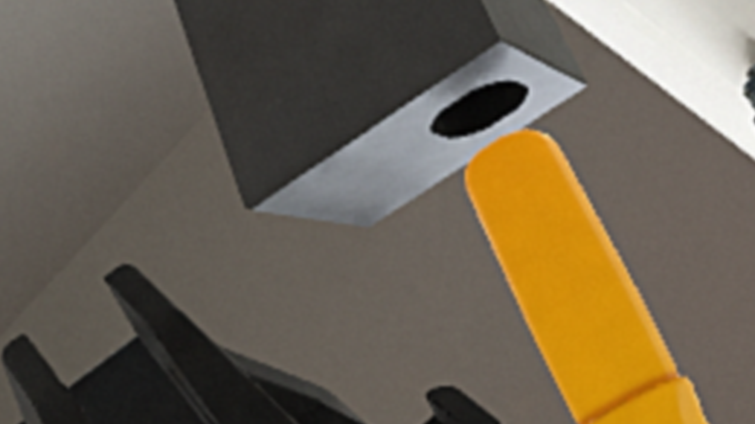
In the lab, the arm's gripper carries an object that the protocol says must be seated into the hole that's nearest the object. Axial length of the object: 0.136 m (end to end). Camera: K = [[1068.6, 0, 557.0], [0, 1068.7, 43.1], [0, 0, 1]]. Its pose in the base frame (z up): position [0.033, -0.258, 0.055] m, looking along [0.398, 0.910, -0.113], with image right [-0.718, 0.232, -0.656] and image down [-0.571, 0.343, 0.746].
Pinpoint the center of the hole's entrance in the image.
(480, 110)

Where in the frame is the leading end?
(502, 148)

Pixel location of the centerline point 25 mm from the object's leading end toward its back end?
(605, 352)

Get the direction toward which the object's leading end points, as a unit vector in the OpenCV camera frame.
[-0.44, -0.80, 0.40]

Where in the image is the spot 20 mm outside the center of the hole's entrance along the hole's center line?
(550, 259)

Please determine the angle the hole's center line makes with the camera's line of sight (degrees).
67 degrees

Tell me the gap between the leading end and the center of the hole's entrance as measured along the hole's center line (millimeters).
7 mm

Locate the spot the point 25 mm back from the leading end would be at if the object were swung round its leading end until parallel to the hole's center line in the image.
(599, 355)

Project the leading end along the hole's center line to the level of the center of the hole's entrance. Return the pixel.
(477, 93)

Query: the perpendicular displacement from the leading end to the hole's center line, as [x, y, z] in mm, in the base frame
[0.4, 4.6, 1.1]

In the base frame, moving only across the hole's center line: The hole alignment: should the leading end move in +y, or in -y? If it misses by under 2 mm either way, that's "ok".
+y

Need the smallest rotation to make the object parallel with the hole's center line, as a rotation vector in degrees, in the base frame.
[0, 1, 1]

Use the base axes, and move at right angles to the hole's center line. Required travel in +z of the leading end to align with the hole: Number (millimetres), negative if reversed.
1

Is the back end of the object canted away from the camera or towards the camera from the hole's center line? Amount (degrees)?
0 degrees

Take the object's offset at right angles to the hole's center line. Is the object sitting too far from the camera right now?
No

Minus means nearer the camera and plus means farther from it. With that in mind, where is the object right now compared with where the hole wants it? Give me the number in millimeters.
-5 mm
